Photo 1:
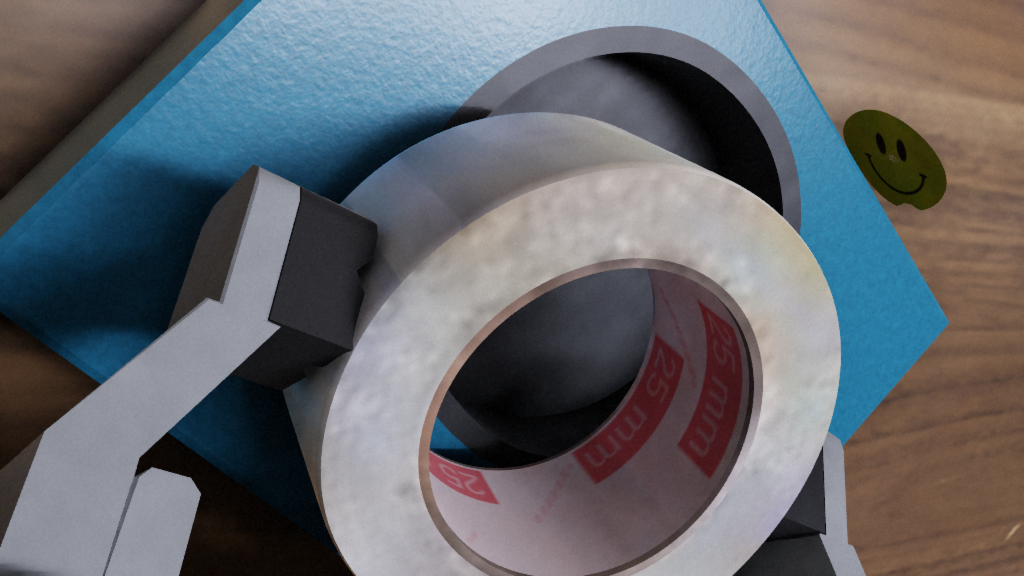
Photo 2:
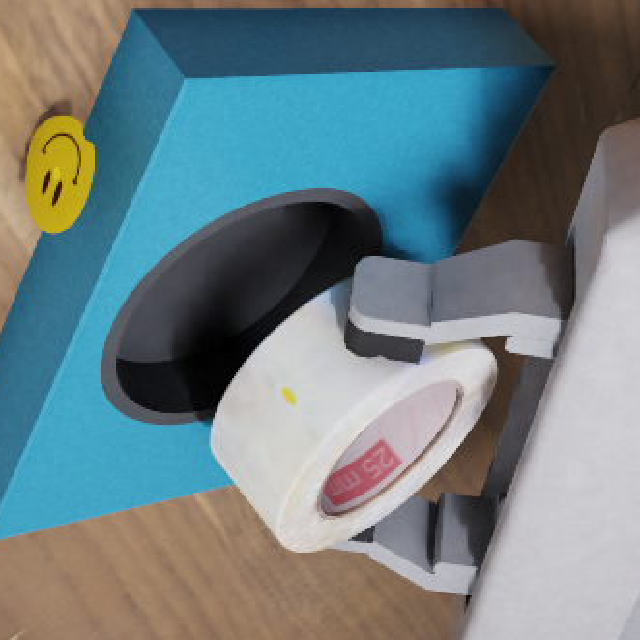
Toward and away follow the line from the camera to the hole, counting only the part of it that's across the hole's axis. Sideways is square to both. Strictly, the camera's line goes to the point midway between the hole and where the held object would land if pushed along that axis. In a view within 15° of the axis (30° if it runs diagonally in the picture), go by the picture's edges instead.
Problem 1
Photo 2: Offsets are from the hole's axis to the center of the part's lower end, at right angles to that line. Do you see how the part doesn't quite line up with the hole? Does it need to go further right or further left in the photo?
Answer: It needs to go further left.
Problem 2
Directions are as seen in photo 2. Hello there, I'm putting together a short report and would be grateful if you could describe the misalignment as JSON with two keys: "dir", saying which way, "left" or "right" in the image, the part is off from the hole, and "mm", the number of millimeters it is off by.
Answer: {"dir": "right", "mm": 6}
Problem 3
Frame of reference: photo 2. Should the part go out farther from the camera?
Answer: No
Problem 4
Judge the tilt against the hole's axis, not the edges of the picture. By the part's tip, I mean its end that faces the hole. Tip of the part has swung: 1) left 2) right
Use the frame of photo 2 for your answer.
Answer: 1
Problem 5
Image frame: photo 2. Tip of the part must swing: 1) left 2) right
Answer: 2
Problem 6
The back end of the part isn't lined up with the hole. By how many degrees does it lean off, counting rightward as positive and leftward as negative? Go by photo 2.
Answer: +5°
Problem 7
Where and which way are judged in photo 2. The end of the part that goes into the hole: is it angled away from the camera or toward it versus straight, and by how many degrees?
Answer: Toward the camera, 5°
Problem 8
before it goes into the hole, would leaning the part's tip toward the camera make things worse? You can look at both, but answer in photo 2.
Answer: yes
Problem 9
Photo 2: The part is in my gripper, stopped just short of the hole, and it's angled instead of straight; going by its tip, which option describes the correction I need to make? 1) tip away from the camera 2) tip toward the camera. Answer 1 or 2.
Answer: 1
